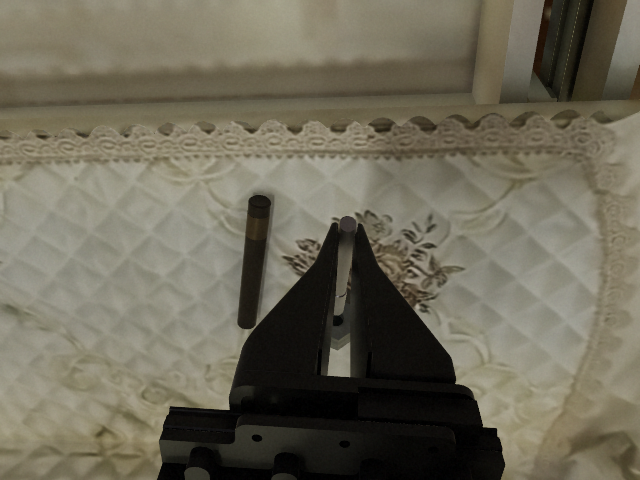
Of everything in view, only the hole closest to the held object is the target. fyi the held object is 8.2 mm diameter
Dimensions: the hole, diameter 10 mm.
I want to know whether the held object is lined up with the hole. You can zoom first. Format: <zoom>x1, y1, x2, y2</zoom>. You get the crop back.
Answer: <zoom>310, 280, 410, 380</zoom>
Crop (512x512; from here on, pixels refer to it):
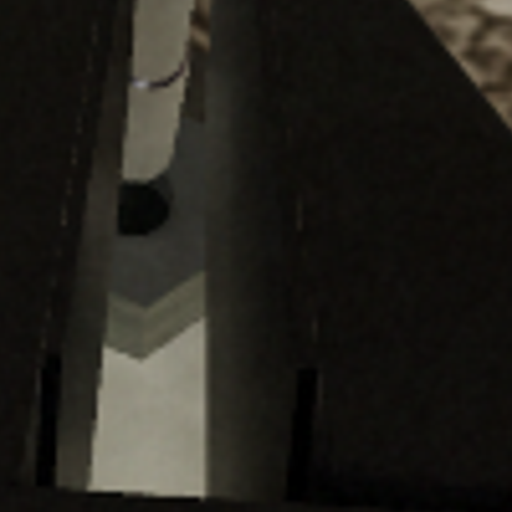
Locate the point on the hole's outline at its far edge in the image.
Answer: [135, 157]
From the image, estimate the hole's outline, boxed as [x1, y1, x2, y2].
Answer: [93, 158, 173, 236]
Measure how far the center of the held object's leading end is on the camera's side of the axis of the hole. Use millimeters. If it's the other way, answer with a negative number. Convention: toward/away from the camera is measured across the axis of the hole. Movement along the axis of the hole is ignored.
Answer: 0
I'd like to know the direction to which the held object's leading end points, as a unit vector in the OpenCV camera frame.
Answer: [0.00, 0.32, 0.95]
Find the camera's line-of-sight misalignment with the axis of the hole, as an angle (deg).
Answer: 15°
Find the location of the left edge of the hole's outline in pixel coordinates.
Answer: [93, 194]
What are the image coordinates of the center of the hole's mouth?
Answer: [133, 197]
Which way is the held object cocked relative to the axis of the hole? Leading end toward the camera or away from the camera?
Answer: Away
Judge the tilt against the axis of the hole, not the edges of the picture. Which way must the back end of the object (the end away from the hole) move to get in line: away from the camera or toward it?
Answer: Away from the camera
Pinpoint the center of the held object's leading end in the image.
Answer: [138, 146]
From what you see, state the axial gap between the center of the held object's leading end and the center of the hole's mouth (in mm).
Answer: 21 mm
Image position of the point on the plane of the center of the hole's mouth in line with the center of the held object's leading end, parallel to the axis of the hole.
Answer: [135, 194]
